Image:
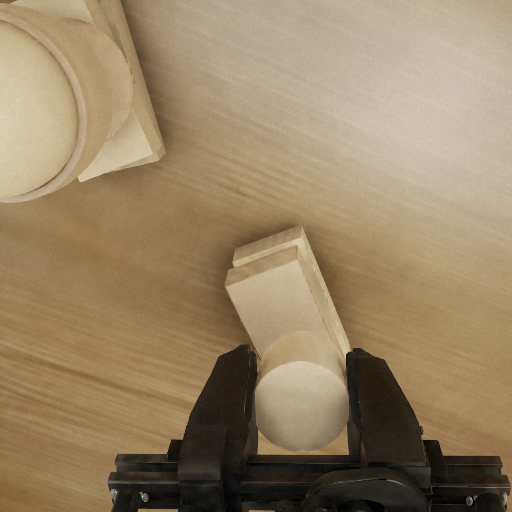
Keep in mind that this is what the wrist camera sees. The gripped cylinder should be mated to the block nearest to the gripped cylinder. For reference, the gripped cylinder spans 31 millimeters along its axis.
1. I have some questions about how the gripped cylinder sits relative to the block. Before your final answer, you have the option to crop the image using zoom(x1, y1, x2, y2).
zoom(170, 190, 470, 490)
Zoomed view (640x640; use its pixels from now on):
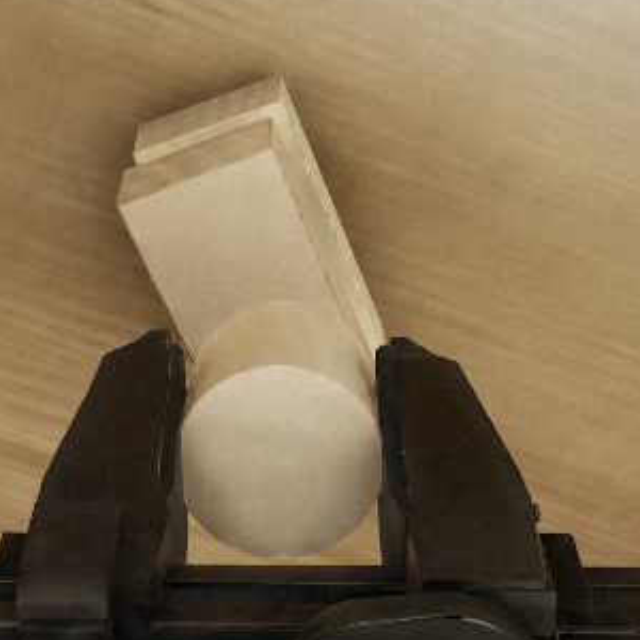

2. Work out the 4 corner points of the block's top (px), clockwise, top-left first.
[113, 204], [273, 146], [390, 422], [241, 468]

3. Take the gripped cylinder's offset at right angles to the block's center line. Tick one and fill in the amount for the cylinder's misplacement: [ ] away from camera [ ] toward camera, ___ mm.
Toward camera, 2.7 mm

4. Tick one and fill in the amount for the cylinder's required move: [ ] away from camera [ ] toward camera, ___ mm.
Away from camera, 2.7 mm

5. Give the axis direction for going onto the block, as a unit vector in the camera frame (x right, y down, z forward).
[0.06, -0.38, 0.92]

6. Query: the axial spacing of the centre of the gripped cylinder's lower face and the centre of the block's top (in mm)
25.7

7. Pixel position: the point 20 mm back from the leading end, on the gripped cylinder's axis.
[281, 431]

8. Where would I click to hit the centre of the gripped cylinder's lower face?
[281, 383]

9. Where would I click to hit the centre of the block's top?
[256, 316]

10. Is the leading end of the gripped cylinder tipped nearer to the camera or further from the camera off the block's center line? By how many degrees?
14° further

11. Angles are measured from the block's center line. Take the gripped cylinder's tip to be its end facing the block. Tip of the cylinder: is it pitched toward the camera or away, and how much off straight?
Away, 14°

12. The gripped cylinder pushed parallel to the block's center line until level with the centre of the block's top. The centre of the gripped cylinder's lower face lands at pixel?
[279, 303]

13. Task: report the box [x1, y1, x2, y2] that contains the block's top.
[113, 146, 390, 468]
